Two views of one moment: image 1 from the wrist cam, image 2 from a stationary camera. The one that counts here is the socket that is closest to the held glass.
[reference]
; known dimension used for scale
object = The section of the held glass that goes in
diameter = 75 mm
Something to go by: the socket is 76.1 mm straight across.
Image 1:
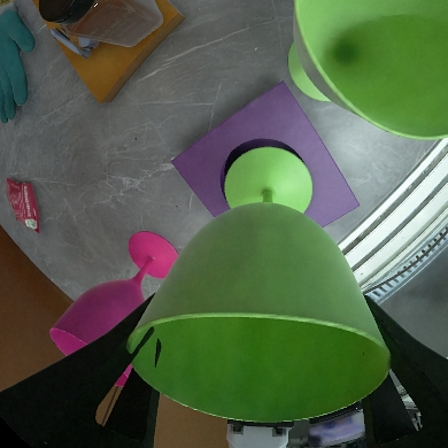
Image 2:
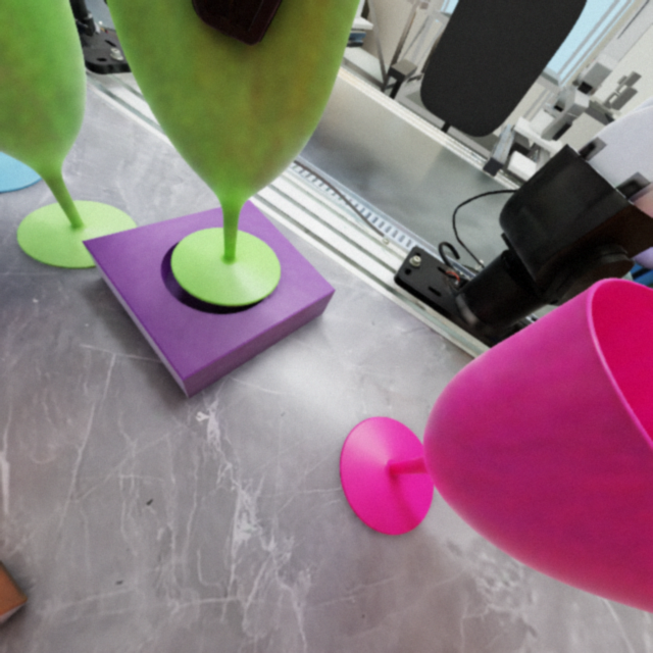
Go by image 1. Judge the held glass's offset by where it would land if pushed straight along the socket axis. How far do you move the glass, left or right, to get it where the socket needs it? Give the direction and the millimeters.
4.6 mm left

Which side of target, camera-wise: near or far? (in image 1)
Far.

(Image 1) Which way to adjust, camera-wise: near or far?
Near.
